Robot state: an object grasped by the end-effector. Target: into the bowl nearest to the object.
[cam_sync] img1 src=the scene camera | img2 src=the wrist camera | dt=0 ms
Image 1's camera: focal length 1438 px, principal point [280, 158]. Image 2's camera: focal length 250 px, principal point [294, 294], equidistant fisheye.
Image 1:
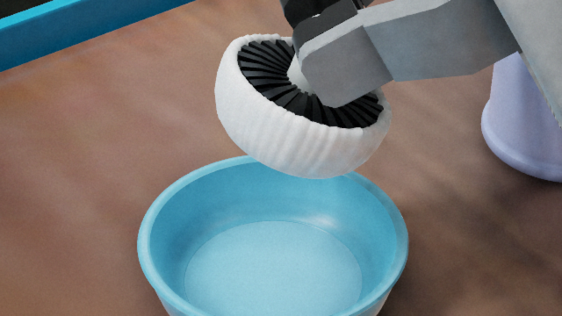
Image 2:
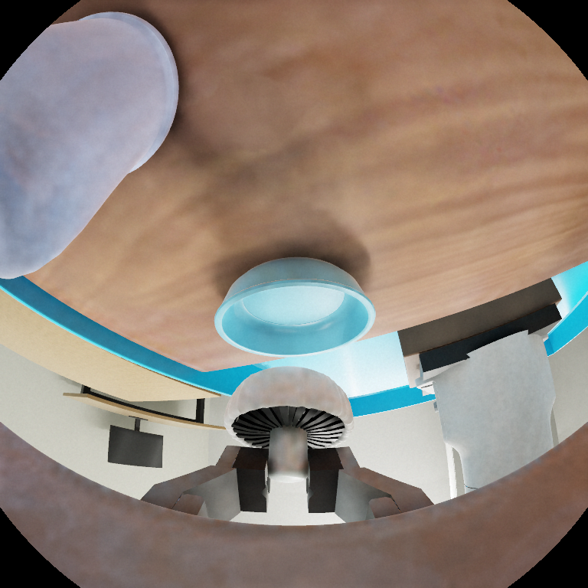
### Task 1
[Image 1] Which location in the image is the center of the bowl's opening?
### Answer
[273, 235]
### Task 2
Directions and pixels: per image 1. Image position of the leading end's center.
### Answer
[283, 140]
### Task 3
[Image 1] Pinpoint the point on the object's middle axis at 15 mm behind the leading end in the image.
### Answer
[305, 93]
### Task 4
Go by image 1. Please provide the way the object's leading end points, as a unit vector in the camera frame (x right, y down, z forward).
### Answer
[-0.36, 0.80, 0.48]
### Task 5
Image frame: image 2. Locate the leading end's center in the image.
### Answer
[289, 391]
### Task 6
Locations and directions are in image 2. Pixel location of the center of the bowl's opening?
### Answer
[295, 330]
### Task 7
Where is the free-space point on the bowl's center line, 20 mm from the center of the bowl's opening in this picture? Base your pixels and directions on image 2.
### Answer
[298, 373]
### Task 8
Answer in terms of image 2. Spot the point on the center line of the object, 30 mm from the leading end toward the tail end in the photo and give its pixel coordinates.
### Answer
[288, 463]
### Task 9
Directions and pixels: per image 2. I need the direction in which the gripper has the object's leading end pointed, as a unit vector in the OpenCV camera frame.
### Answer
[0.01, -0.55, 0.83]
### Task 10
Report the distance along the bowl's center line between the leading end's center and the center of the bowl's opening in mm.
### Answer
28.8 mm
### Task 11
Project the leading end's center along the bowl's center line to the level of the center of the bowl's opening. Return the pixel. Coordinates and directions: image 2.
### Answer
[287, 327]
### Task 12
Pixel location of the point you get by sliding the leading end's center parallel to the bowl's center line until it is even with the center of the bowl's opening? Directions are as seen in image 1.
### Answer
[283, 225]
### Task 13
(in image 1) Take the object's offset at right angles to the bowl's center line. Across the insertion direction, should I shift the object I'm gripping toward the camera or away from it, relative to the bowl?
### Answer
I should shift it toward the camera.
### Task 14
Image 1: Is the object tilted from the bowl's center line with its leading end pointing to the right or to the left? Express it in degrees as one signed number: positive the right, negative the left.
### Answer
-21
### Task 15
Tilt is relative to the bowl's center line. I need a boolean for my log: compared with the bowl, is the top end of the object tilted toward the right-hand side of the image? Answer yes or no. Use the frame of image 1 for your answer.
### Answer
yes
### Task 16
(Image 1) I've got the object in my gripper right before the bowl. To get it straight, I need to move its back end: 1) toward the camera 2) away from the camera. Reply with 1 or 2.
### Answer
1
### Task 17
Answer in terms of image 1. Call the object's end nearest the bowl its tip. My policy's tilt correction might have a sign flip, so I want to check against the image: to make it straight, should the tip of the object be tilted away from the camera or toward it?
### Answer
The tip should be tilted away from the camera.
